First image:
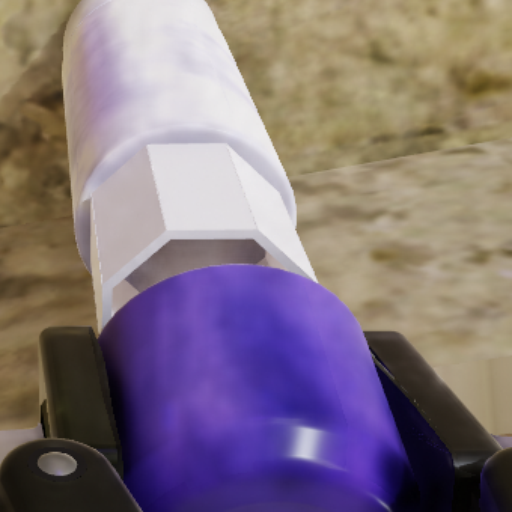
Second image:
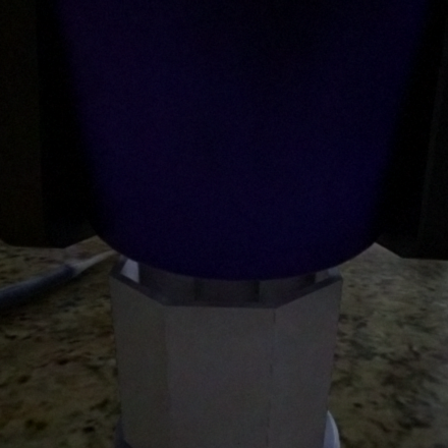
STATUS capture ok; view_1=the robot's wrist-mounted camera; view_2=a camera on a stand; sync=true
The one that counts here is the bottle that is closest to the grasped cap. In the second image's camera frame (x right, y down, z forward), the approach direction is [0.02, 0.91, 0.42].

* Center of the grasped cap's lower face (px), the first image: (223, 361)
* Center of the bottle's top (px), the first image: (209, 321)
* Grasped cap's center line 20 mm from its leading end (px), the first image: (252, 483)
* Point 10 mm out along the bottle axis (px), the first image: (220, 364)
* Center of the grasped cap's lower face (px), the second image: (233, 211)
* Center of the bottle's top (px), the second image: (225, 258)
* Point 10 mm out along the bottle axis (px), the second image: (226, 185)
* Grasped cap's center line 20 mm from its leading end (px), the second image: (241, 33)
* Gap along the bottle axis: 0.71 cm
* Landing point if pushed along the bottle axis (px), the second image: (232, 263)
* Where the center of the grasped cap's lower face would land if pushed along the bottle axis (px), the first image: (215, 331)

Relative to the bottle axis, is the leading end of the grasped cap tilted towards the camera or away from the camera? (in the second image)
Away

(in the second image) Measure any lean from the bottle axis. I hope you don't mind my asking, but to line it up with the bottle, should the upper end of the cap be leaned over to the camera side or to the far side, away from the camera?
Far side

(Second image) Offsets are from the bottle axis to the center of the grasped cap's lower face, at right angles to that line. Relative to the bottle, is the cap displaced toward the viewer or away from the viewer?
Toward the viewer

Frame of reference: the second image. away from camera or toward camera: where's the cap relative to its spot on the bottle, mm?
toward camera, 1.6 mm
